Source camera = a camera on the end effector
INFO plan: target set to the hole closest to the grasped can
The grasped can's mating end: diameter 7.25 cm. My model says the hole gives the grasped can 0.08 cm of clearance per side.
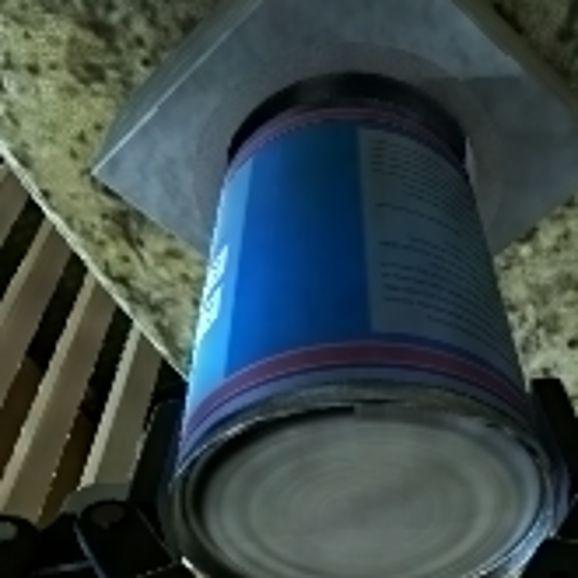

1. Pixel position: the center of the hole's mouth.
(349, 186)
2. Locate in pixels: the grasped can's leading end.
(347, 205)
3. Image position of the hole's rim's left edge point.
(223, 192)
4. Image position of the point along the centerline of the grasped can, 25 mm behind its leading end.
(349, 256)
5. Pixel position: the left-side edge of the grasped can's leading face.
(224, 210)
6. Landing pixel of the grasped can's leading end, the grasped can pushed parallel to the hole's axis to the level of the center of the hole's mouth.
(346, 196)
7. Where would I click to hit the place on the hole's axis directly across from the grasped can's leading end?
(350, 195)
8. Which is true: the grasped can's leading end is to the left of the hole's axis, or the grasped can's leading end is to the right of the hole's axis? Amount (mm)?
1.0 mm left
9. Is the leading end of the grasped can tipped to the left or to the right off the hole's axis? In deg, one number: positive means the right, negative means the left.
1
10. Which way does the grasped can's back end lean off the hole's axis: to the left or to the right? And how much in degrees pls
1 deg left
